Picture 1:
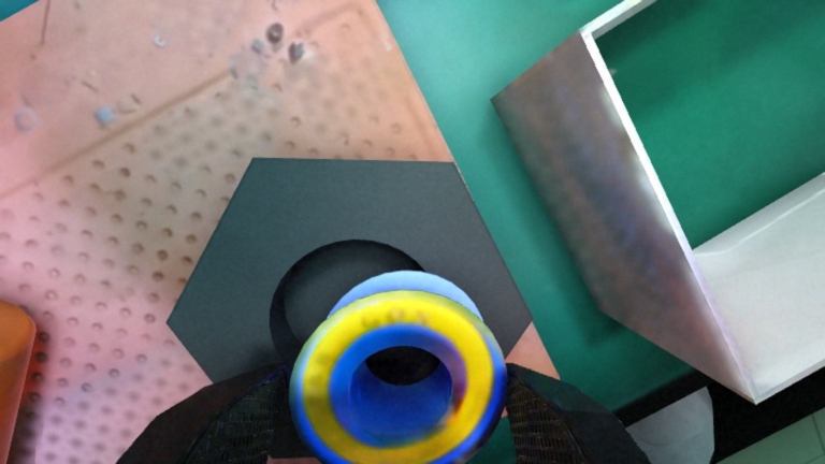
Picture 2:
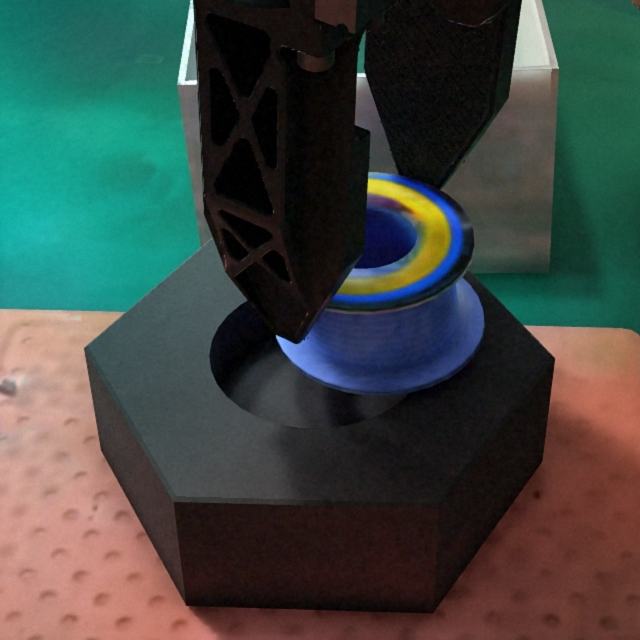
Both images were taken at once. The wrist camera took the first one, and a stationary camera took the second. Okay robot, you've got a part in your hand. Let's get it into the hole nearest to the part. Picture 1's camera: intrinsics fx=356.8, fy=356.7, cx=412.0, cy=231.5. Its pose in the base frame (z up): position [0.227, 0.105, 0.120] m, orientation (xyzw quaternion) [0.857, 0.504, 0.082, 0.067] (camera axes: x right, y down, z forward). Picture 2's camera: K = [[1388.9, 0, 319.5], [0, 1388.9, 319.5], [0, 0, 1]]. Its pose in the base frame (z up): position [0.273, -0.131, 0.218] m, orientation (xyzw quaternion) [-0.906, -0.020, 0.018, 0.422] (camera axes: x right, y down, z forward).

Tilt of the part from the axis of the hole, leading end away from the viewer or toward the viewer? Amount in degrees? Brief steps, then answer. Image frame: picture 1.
Leading end at (403, 348)
20 mm back along its center line: (408, 397)
If it were straight, that would be at (408, 399)
The difference has a component of 1.7 px toward the viewer
At about 4.32 px/mm, that's 1.7 / 4.32 = 0.4 mm
Its back end leans asin(0.4 / 20) = 1° that way, so its leading end points away from the viewer
Answer: 1° away

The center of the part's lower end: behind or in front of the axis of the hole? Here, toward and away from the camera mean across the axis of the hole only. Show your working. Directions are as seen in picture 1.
Picture 1: leading end at (403, 348), hole at (356, 321)
Picture 2: leading end at (379, 322), hole at (317, 350)
Let g be the gap along the axis, d the offset away from picture 1's camera, and s the offset to the right in picture 1
s ≈ 12.4 mm
In picture 1 it looks 5.1 mm out along the axis: 0.43 g + 0.89 d - 0.13 s = 5.1
In picture 2 it looks 5.4 mm out along the axis: 0.75 g - 0.38 d + 0.54 s = 5.4
Solving: g = 1.7 mm, d = 6.7 mm
Answer: Behind

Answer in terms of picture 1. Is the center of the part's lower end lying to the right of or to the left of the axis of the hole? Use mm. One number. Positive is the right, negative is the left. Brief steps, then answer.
Leading end at (403, 348), hole at (356, 321)
Gap along the axis ≈ 1.7 mm
Pushed straight in, it lands at (403, 345)
Its miss has a component of 47.5 px to the right
Scale that way ≈ 3.83 px/mm
Offset = 47.5 / 3.83 = 12.4 mm
Answer: 12.4
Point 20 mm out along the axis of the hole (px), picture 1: (349, 364)
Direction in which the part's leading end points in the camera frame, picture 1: [-0.07, -0.18, 0.98]
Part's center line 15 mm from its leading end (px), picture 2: (378, 264)
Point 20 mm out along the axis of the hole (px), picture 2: (315, 272)
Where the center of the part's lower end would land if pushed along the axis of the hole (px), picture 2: (379, 329)

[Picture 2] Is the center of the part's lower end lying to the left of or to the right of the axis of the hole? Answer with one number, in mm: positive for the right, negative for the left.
12.5

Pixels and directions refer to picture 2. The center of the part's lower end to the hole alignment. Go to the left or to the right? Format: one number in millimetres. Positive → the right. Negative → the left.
-12.5
